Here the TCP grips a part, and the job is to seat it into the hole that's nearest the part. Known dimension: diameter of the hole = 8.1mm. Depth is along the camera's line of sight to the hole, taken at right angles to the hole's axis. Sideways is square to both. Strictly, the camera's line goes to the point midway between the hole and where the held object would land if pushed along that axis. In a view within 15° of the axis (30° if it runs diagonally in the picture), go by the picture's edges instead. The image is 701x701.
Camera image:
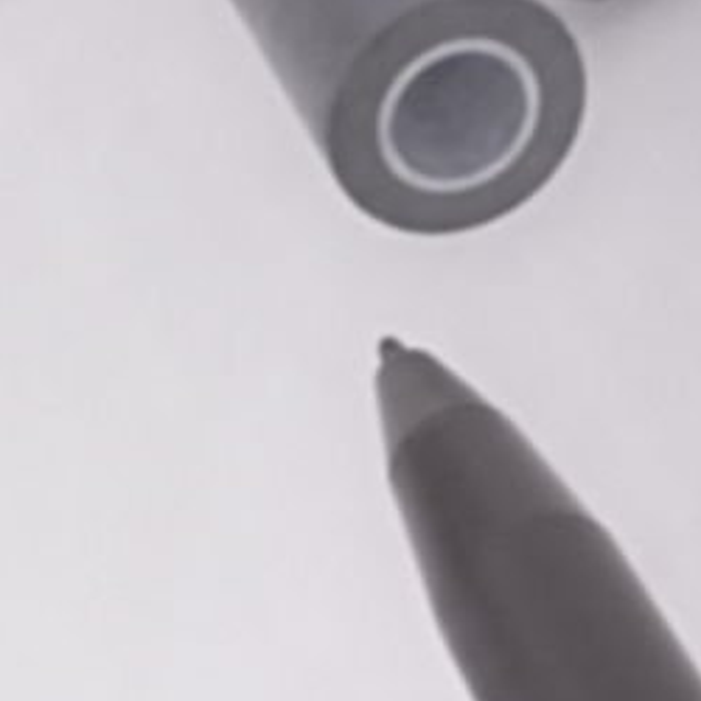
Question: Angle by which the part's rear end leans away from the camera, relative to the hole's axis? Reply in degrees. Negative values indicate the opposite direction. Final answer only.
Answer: -3
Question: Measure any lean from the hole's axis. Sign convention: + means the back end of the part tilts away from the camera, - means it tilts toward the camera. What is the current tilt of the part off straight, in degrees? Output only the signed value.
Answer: -3
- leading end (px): (385, 342)
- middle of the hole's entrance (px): (459, 116)
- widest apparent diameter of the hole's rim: 146 px
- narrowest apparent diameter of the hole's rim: 118 px
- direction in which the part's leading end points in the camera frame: [-0.34, -0.61, 0.71]
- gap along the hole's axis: 15.7 mm
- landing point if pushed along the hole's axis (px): (295, 182)
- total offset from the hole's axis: 9.9 mm
